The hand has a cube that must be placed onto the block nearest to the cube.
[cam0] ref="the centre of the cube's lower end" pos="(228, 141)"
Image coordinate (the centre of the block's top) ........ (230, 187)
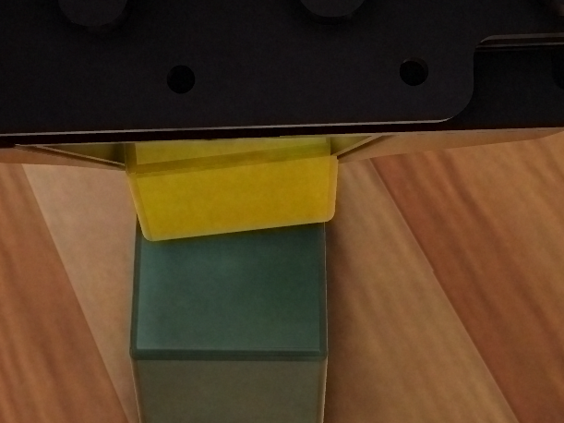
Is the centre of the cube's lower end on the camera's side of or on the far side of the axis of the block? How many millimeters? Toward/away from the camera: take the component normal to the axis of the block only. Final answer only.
Camera's side, 1.6 mm
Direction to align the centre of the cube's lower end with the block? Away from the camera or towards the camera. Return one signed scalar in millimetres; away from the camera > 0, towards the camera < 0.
1.6
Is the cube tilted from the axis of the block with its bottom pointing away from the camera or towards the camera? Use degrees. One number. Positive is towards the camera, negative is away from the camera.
-14
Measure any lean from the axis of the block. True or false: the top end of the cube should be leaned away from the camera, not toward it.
True
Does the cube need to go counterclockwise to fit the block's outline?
No
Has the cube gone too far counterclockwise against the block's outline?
Yes
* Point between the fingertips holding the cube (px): (222, 122)
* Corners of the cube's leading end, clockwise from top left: (127, 64), (310, 42), (335, 223), (144, 244)
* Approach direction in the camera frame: [0.08, 0.55, 0.83]
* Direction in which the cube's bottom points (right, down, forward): [0.11, 0.33, 0.94]
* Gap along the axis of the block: 14.8 mm
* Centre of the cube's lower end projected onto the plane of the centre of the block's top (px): (231, 195)
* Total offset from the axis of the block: 1.6 mm
